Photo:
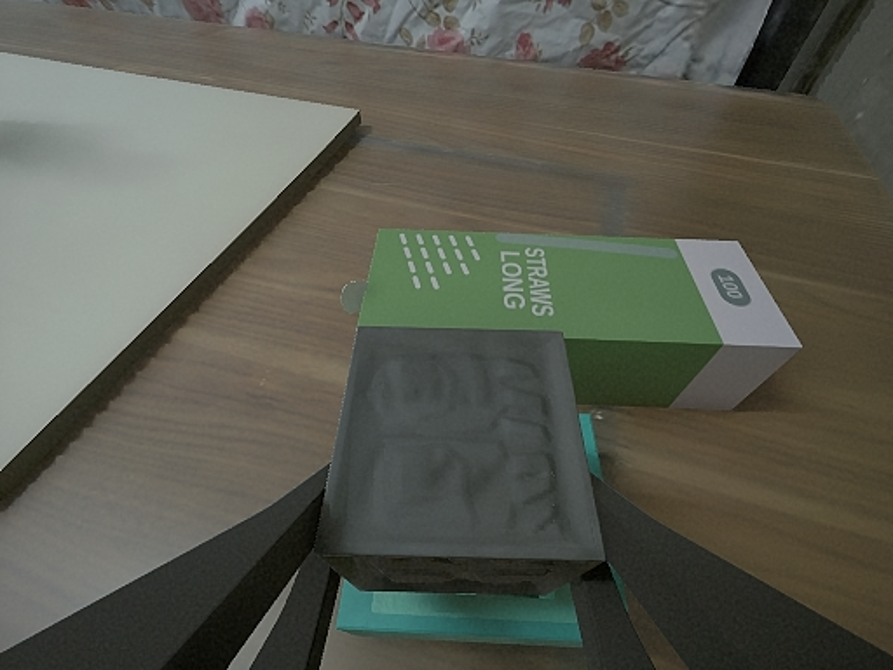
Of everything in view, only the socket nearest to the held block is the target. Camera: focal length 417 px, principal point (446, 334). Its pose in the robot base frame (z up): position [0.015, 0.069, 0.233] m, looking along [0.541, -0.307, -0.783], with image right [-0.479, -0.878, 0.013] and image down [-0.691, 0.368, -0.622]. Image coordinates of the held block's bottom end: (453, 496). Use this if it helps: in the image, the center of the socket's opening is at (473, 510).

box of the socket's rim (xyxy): [393, 439, 555, 599]
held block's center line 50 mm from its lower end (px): (459, 428)
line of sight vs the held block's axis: 17 deg
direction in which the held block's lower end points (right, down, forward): [-0.01, 0.61, 0.79]
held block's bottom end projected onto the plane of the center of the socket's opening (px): (451, 518)
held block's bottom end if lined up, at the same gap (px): (479, 487)

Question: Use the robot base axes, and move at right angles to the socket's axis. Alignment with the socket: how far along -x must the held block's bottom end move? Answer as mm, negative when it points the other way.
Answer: 1

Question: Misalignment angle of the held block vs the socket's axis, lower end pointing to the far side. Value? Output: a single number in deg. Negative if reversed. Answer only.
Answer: 1

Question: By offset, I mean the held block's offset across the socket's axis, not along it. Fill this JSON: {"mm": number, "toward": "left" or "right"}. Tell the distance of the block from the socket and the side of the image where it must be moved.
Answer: {"mm": 8, "toward": "right"}

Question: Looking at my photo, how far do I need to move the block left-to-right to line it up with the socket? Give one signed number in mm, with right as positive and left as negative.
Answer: +8 mm

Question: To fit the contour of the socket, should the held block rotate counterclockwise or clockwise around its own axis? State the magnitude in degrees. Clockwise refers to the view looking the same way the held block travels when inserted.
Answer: clockwise, 1 deg

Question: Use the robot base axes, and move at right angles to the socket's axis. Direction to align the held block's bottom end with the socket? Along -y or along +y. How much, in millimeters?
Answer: -y, 9 mm

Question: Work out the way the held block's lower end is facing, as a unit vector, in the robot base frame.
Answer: [0.01, 0.00, -1.00]

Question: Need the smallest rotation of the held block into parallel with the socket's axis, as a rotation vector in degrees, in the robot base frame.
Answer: [0, 1, 0]

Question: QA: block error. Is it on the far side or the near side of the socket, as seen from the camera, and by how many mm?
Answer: Near side, 4 mm

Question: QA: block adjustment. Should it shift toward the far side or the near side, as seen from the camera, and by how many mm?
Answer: Far side, 4 mm
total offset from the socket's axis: 9 mm
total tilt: 1 deg
